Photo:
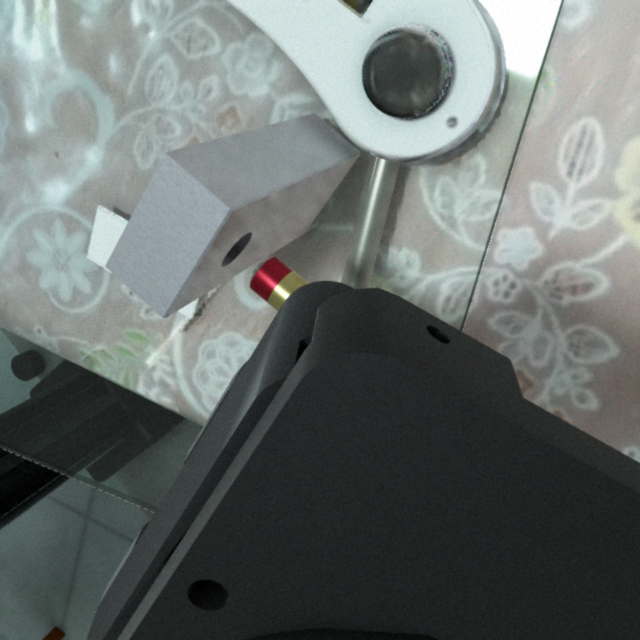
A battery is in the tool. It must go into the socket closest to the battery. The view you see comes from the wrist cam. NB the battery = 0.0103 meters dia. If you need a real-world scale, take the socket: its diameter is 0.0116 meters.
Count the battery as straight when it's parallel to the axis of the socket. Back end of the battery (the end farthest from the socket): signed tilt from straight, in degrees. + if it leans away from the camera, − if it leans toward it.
-4°
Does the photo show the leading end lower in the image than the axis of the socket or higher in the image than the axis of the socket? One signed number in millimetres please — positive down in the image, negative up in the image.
0.0
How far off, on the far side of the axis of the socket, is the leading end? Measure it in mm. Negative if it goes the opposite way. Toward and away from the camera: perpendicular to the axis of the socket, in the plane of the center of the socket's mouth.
-5.2
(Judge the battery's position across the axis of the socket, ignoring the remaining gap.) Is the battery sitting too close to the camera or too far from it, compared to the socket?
Too close
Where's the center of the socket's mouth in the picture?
x=236, y=249
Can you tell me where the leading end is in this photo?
x=257, y=267
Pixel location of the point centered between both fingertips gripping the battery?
x=370, y=365
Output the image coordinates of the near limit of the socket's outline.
x=232, y=246
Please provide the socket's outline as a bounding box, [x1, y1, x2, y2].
[221, 232, 251, 266]
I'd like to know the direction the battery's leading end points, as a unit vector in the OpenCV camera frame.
[-0.76, -0.63, 0.14]
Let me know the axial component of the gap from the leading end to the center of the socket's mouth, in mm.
8.2
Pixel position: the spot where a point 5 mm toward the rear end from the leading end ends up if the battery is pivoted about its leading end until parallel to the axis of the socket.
x=272, y=280
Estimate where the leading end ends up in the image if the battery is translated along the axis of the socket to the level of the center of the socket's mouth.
x=233, y=246
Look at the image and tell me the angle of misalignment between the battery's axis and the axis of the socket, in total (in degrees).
4
